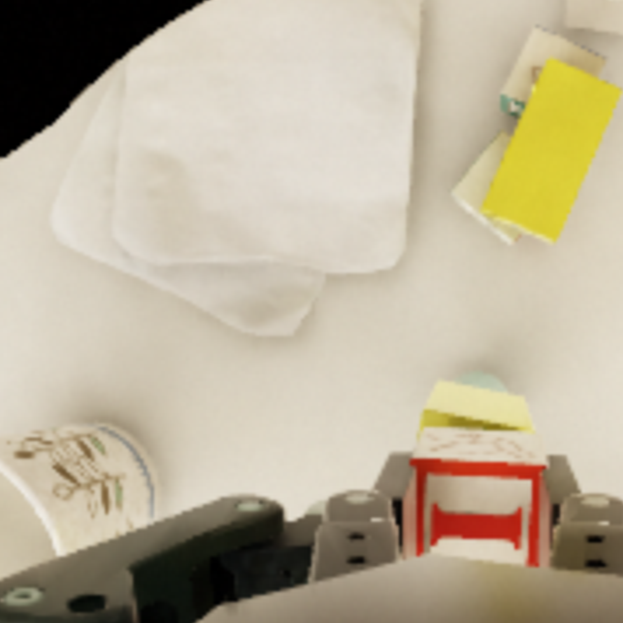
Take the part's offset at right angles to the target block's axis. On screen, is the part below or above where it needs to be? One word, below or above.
below

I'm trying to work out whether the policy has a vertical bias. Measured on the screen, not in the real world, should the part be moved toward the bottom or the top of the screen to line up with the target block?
Top

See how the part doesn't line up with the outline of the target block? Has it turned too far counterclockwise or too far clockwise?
counterclockwise

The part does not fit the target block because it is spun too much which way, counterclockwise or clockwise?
counterclockwise

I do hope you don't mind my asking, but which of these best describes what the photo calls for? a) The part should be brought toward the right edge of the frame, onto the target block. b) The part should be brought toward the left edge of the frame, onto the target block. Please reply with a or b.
b

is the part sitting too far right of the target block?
yes
